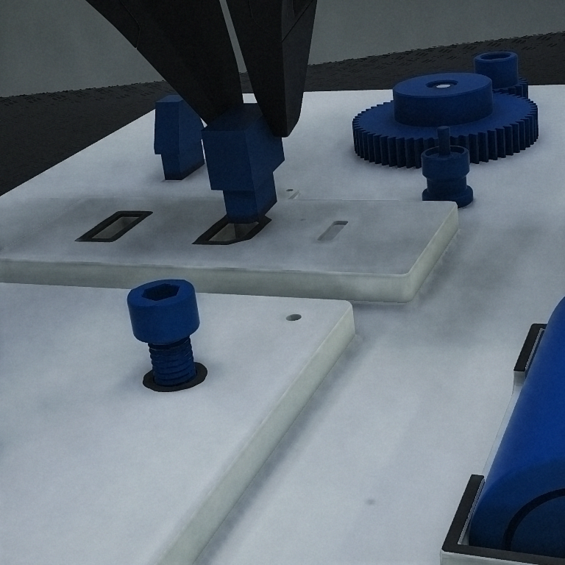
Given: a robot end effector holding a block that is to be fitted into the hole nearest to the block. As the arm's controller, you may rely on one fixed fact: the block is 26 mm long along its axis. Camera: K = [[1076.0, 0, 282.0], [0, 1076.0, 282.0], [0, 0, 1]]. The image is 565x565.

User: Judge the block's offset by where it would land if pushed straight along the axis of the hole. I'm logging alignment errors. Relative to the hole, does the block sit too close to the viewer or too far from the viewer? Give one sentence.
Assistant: It sits too close to the viewer.

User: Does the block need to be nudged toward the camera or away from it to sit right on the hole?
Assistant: Away from it

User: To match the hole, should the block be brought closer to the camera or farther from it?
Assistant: Farther

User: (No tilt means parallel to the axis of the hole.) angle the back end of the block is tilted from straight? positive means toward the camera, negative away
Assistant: +3.5°

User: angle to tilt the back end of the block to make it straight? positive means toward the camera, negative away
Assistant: -3.5°

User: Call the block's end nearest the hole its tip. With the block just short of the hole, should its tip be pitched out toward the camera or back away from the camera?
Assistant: Out toward the camera

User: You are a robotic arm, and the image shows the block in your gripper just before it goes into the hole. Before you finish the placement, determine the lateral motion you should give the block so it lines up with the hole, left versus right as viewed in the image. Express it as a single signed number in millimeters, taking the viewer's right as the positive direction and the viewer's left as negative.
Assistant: -5.7 mm

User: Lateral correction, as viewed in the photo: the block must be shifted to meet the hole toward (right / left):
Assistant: Left

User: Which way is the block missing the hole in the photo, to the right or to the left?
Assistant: It's missing it to the right.
